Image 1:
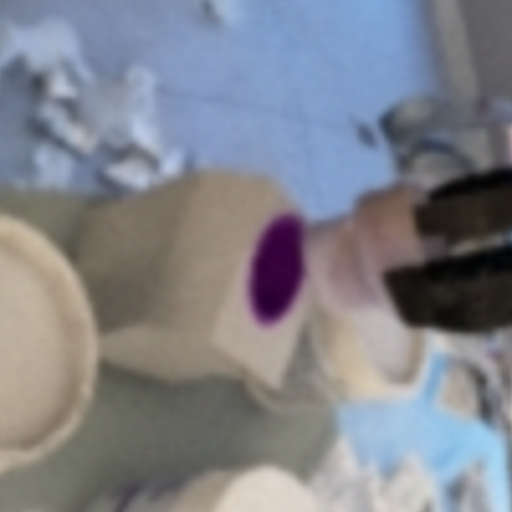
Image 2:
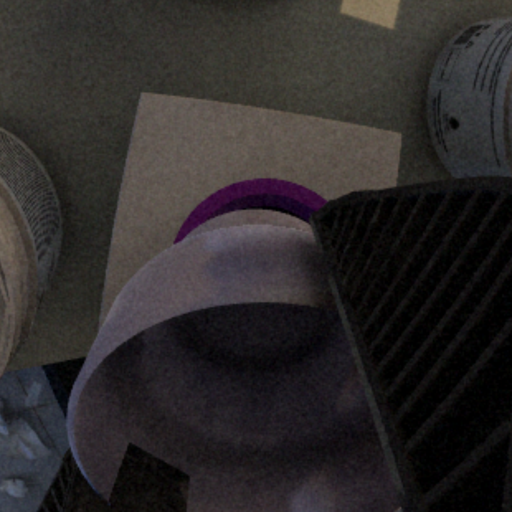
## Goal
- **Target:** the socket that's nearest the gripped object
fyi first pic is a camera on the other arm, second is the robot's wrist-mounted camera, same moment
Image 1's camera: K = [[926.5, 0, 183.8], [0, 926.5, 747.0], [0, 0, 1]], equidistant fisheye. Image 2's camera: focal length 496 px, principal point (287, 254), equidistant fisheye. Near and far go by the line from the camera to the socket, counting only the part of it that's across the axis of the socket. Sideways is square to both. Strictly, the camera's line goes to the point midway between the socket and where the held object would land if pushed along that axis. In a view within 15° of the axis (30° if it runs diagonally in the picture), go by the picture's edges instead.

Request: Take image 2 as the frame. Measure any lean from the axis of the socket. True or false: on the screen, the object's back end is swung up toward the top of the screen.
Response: False

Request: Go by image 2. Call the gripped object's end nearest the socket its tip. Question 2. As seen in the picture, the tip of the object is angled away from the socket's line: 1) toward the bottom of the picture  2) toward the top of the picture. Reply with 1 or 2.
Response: 2

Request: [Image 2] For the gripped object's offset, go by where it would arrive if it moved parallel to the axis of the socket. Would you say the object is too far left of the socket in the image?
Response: Yes

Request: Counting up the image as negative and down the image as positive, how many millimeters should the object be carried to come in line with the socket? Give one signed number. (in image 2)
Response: -4 mm

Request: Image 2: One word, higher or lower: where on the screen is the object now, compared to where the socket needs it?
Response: lower
